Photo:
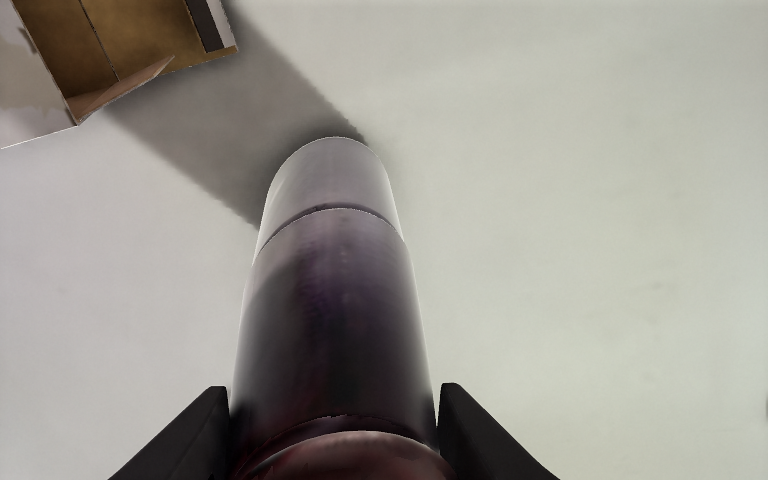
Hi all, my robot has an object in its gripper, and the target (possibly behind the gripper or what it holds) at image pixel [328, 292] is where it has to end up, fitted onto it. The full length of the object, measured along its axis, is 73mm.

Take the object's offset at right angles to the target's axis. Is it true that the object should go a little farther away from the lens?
Yes
